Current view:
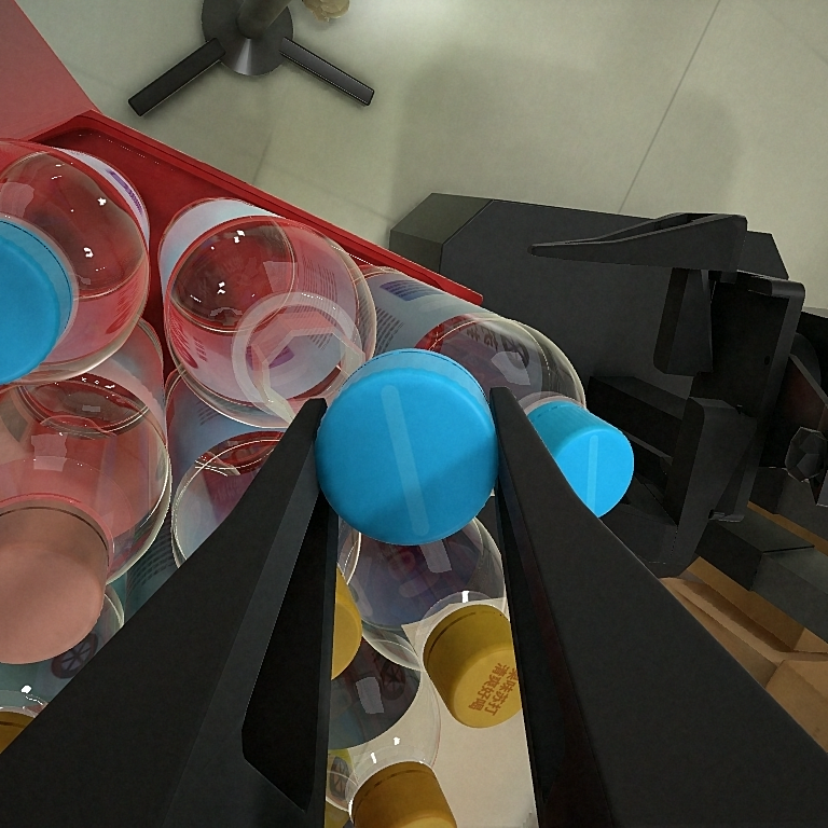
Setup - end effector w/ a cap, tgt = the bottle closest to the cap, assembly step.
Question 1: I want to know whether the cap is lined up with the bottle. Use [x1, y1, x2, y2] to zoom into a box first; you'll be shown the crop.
[190, 220, 610, 640]
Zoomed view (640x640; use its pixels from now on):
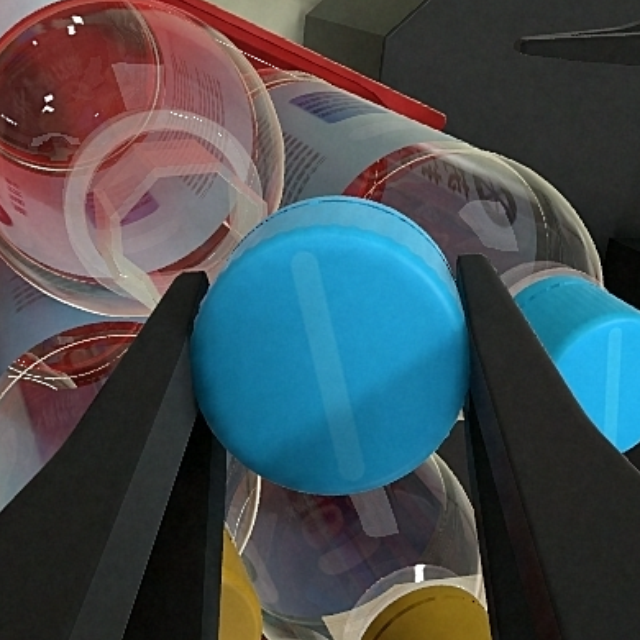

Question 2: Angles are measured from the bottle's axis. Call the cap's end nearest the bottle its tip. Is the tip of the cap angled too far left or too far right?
Too far right

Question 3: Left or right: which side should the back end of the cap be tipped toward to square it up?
Right

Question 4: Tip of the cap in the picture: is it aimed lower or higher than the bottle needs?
lower

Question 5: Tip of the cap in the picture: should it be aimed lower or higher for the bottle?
higher

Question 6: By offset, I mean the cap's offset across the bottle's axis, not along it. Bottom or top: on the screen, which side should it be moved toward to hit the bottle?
top

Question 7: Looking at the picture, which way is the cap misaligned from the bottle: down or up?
Down

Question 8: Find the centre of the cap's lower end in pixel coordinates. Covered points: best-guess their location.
[337, 318]

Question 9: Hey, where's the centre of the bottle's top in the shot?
[192, 242]

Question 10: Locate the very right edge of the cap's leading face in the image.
[460, 313]

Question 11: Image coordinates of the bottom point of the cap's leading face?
[336, 434]

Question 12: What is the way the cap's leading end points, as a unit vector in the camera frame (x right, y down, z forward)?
[0.04, -0.23, 0.97]

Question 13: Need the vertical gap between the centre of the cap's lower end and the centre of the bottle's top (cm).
3.1

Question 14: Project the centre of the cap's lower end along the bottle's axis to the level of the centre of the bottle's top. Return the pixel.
[264, 244]

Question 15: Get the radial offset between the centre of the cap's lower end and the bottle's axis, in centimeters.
1.1
